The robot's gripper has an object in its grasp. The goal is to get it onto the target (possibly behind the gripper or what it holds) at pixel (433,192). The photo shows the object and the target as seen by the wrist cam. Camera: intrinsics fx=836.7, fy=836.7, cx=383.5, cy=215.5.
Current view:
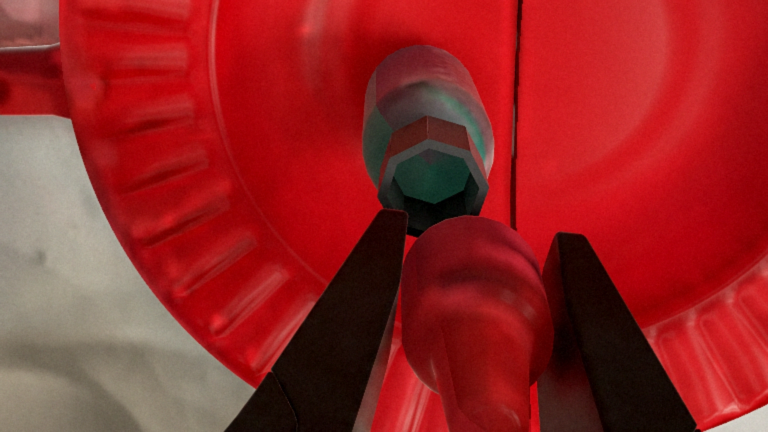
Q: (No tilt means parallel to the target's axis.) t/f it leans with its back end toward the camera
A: false
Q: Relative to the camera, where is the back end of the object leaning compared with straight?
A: Away from the camera
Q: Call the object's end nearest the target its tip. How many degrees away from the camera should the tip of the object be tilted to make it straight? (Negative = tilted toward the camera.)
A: 3.7°
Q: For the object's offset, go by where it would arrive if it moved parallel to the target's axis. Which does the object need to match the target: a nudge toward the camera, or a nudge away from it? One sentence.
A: It needs a nudge toward the camera.
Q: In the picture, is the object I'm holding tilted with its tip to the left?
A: No
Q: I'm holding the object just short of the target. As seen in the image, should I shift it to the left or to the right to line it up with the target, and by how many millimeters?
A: To the left, 4.0 mm
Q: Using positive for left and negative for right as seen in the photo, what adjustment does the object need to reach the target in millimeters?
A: +4.0 mm
